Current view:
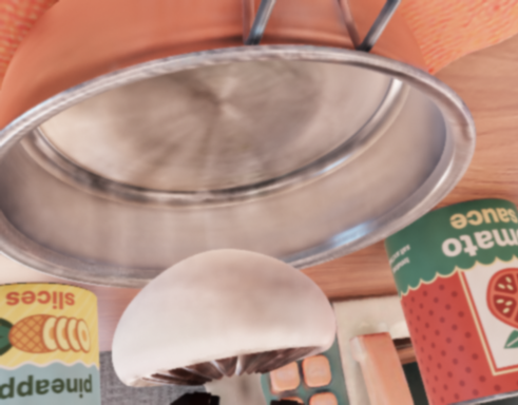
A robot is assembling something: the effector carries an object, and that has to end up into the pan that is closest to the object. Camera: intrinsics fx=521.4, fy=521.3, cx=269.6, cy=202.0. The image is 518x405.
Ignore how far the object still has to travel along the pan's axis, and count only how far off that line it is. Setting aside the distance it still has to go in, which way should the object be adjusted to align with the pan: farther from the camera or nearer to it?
Nearer

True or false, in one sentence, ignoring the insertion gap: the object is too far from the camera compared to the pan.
True, it is too far from the camera.

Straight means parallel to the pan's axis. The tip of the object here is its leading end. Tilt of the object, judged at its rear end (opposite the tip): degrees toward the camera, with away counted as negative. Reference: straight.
-3°

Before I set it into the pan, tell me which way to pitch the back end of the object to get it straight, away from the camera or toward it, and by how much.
Toward the camera by 3°

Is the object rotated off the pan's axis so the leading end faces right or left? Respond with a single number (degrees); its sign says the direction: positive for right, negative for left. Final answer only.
-1
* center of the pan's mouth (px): [232, 214]
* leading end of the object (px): [213, 253]
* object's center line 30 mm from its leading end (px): [235, 397]
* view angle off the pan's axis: 66 deg
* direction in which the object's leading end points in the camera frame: [-0.18, -0.91, 0.36]
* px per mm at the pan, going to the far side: 1.9
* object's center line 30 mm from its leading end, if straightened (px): [233, 397]
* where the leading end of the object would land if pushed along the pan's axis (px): [210, 230]
